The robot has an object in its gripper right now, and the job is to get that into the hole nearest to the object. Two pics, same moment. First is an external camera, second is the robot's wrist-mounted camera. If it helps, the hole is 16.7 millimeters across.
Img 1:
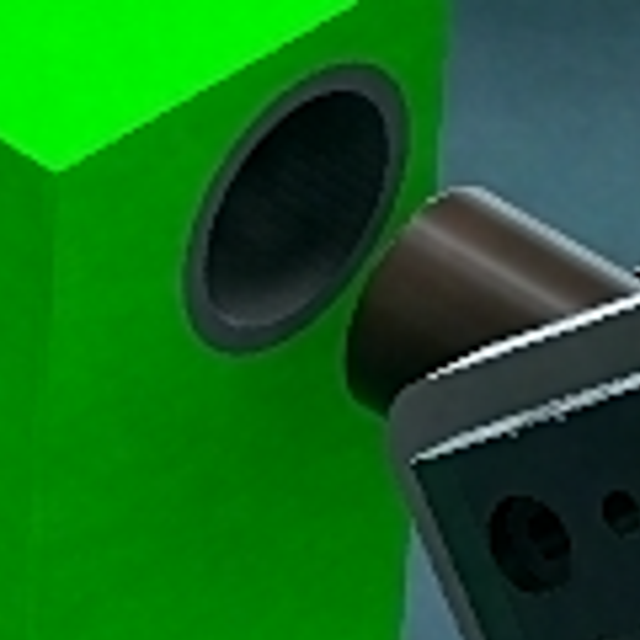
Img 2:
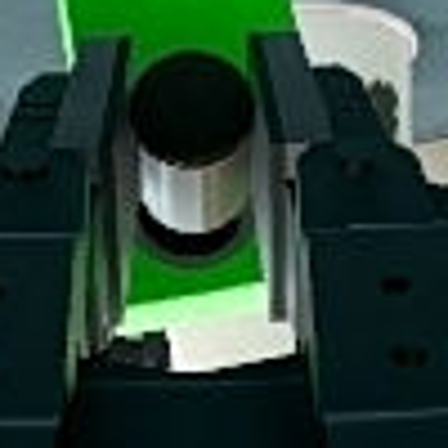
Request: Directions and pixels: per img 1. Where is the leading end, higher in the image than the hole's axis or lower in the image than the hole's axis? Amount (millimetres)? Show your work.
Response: Leading end at [420, 297], hole at [297, 209]
Gap along the axis ≈ 10.8 mm
Pushed straight in, it lands at [296, 220]
Its miss has a component of 9.1 px toward the bottom of the picture
Scale that way ≈ 15.83 px/mm
Offset = 9.1 / 15.83 = 0.6 mm
Answer: lower, 0.6 mm

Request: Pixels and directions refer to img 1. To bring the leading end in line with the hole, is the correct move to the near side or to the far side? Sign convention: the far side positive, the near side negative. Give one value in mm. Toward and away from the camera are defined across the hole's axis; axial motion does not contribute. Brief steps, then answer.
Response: Img 1: leading end at [420, 297], hole at [297, 209]
Img 2: leading end at [194, 180], hole at [191, 203]
Let g be the gap along the axis, d the offset away from img 1's camera, and s the offset downward in img 1
s ≈ 0.6 mm
In img 1 it looks 9.5 mm out along the axis: 0.85 g + 0.53 d = 9.5
In img 2 it looks -0.4 mm across the axis (right is positive): -0.95 d + 0.32 s = -0.4
Solving: g = 10.8 mm, d = 0.6 mm
Answer: -0.6
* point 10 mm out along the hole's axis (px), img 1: [411, 280]
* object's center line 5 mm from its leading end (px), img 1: [482, 332]
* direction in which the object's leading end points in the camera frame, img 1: [-0.79, -0.47, 0.40]
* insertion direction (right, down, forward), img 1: [-0.74, -0.50, 0.46]
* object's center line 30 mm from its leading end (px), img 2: [192, 116]
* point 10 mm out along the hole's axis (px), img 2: [195, 187]
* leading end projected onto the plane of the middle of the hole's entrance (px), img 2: [189, 197]
